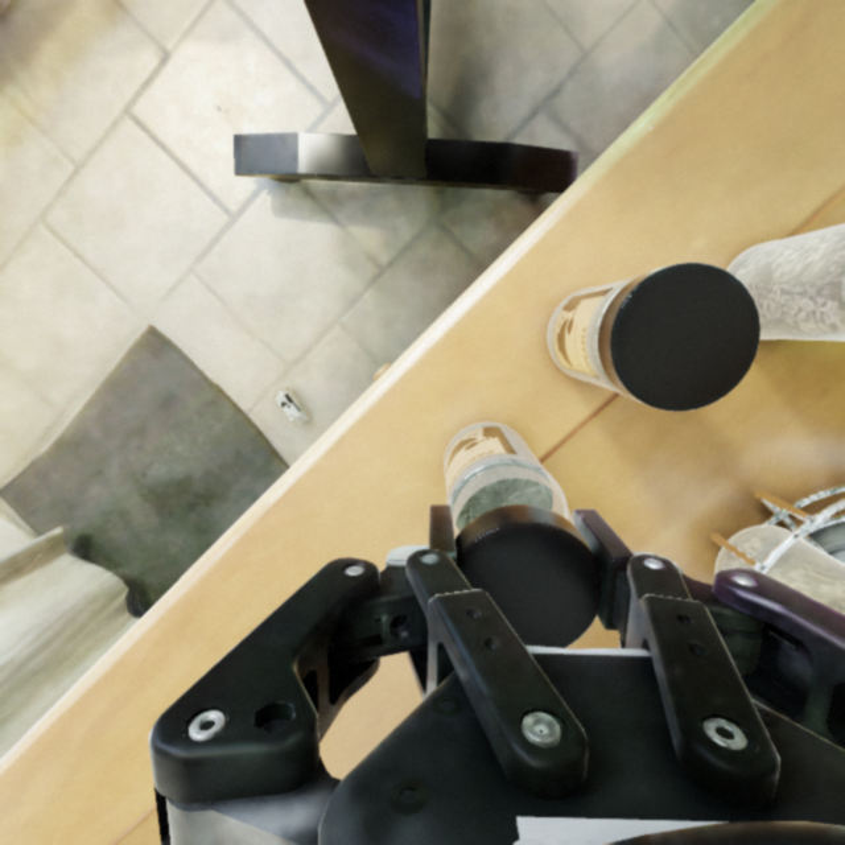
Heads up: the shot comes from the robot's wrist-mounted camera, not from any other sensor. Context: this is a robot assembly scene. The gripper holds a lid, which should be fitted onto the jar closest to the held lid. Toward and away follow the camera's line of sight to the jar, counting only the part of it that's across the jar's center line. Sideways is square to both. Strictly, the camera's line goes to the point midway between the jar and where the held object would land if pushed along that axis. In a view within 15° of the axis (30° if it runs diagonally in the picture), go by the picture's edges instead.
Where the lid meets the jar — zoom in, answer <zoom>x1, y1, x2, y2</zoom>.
<zoom>360, 390, 660, 690</zoom>
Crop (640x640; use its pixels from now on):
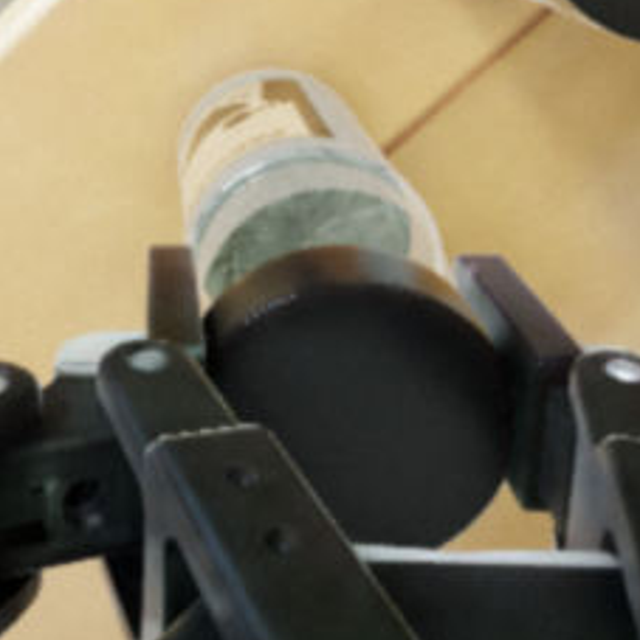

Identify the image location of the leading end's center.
(336, 384)

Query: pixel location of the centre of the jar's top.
(314, 275)

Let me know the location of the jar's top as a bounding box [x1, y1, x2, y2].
[184, 150, 444, 394]

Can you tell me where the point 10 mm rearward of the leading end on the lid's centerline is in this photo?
(348, 425)

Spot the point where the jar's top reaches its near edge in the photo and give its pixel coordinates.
(272, 158)

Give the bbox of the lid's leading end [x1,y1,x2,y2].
[183, 244, 492, 514]

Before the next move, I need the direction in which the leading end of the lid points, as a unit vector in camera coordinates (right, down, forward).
[0.03, -0.26, 0.97]

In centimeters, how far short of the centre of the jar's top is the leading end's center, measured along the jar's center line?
2.63 cm

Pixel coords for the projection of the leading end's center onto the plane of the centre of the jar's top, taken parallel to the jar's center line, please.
(310, 308)

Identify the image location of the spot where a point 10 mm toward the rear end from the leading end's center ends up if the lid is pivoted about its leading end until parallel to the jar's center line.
(349, 421)

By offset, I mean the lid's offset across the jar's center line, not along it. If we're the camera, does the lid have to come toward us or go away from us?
toward us

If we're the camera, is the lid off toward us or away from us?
away from us

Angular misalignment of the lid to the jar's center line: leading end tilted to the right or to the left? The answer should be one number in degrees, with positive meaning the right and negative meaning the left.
2

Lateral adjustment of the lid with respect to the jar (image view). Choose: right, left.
Right

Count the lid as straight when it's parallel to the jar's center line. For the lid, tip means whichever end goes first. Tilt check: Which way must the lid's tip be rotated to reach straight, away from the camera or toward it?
The tip must be rotated 3° away from the camera.
